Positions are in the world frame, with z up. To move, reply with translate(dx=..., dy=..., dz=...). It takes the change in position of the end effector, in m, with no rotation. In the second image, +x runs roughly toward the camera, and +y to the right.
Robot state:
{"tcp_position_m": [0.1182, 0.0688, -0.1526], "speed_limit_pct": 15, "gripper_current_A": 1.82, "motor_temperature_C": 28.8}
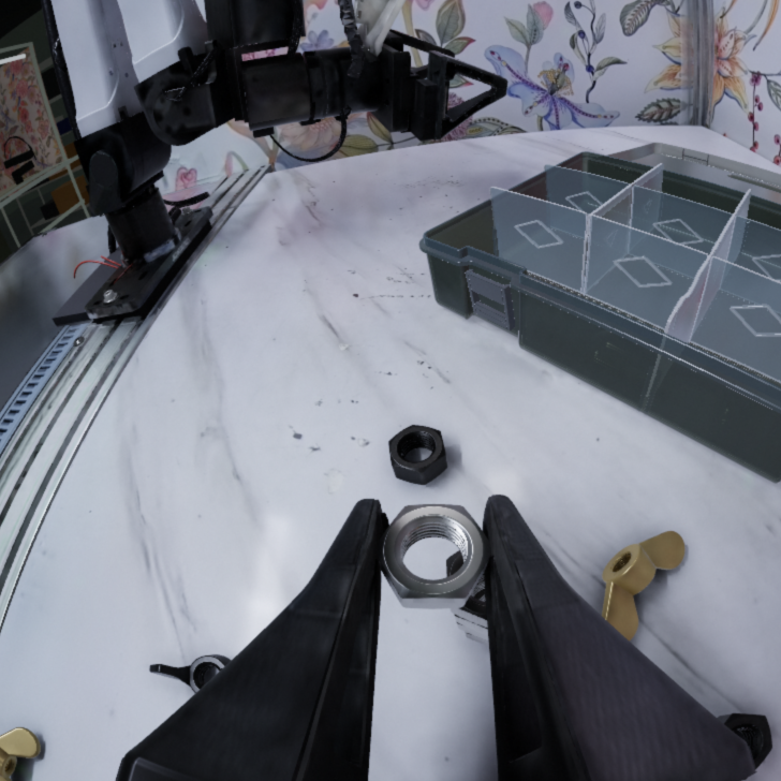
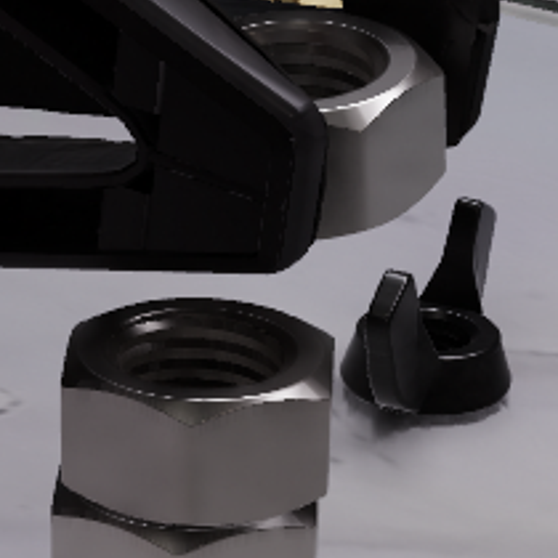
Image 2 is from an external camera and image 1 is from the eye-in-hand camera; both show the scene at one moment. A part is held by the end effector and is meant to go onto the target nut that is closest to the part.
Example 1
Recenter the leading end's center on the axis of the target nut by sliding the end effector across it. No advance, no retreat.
translate(dx=0.0123, dy=-0.0066, dz=0.0000)
